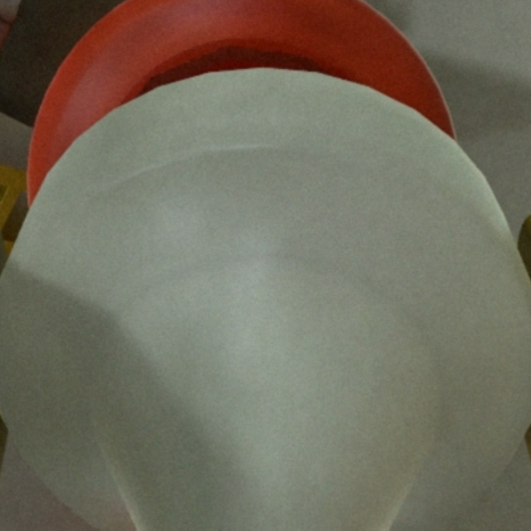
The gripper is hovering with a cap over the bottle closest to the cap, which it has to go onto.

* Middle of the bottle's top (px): (247,203)
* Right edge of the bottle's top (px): (403,203)
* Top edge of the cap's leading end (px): (264,60)
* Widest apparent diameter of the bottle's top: 313 px
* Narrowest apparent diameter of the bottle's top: 304 px

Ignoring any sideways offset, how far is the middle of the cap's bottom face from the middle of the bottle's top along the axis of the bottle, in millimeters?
Can't tell exactly from nearly end-on: probably 17 to 29 mm. A look from the side would settle it.
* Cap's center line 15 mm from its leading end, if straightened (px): (275,346)
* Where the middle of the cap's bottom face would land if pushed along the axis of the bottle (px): (251,220)
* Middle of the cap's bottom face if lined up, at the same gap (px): (259,264)

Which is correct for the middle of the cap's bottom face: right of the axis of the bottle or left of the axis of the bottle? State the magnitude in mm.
Right, 0.4 mm

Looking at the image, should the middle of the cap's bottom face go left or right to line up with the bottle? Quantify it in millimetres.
Left, 0.4 mm

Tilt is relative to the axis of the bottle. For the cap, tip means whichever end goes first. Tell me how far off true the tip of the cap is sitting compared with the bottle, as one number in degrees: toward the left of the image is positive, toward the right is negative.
-3°

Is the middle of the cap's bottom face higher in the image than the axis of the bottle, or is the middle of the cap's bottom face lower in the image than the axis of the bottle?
Lower

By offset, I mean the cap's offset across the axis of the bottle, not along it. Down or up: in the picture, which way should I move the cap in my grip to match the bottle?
up

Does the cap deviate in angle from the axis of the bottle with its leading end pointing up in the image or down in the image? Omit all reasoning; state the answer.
Up

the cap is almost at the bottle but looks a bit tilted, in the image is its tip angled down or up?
its tip is angled up.
